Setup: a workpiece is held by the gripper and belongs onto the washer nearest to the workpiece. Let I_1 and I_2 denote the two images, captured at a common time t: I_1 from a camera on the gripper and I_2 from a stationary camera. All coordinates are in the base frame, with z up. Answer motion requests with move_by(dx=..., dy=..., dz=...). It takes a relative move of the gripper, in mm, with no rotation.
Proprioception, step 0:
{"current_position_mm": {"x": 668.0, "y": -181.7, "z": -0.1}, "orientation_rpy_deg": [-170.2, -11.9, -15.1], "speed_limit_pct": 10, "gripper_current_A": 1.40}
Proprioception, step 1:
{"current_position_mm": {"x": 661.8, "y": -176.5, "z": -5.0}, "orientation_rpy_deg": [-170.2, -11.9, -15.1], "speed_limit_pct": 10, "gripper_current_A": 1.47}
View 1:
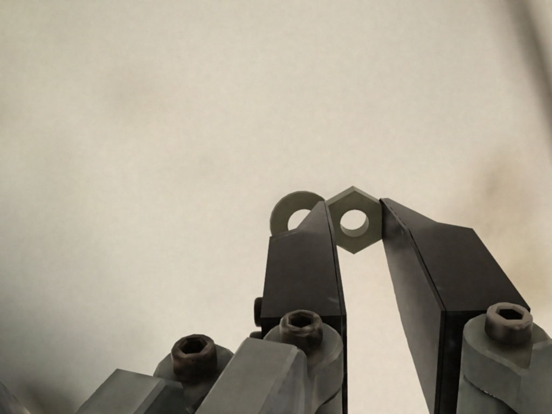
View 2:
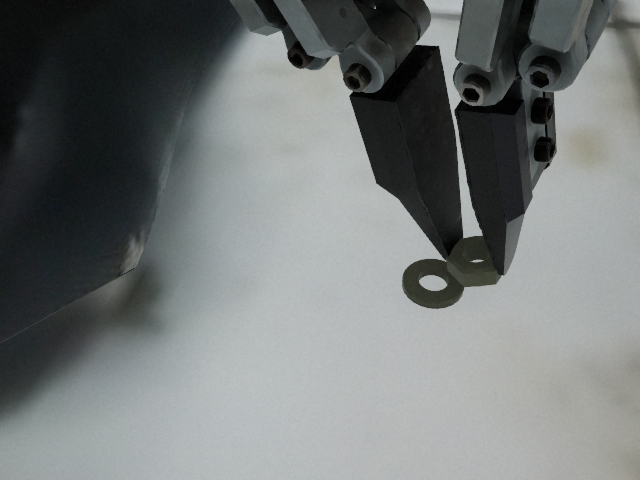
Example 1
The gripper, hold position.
move_by(dx=0.0, dy=0.0, dz=0.0)
